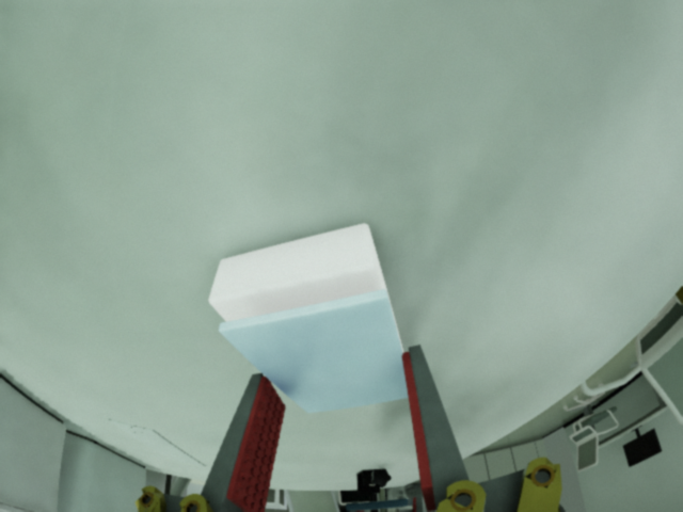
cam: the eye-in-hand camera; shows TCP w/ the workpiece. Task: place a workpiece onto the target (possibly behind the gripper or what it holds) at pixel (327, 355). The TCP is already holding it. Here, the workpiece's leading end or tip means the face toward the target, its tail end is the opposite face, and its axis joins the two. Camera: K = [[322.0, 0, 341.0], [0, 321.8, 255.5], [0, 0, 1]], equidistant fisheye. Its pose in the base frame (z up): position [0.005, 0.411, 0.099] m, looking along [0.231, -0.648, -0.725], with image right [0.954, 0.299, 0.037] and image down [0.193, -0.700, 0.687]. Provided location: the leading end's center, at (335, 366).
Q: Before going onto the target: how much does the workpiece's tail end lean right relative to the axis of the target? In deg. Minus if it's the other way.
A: 1.1
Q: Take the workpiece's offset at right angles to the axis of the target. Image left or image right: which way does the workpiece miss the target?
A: Image right
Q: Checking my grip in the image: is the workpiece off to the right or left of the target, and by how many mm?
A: Right, 3.0 mm
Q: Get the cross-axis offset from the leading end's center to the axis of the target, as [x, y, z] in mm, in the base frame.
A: [1.7, -16.5, 0.0]
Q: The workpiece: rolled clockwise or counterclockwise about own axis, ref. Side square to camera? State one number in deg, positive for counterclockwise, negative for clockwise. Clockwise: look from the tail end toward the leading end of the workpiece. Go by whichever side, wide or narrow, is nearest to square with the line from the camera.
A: 15.3
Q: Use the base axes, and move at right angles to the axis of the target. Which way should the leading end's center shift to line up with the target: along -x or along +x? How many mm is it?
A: 1.7 mm +x
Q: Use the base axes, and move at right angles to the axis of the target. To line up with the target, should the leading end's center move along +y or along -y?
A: -y
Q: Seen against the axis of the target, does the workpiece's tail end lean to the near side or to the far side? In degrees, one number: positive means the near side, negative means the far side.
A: 0.1
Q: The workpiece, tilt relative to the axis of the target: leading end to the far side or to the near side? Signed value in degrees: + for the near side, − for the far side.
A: -0.1
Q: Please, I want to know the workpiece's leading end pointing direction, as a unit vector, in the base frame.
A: [-0.02, -0.01, -1.00]
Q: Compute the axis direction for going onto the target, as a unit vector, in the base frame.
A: [0.00, 0.00, -1.00]
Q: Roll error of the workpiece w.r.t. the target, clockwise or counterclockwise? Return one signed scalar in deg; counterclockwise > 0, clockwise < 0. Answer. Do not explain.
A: -0.3
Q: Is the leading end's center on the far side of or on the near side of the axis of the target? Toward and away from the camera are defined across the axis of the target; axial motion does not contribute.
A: near side
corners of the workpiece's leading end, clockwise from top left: (219, 322), (385, 287), (412, 390), (307, 407)
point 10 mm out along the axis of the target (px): (328, 374)
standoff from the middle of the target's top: 14.3 mm
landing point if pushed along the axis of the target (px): (334, 337)
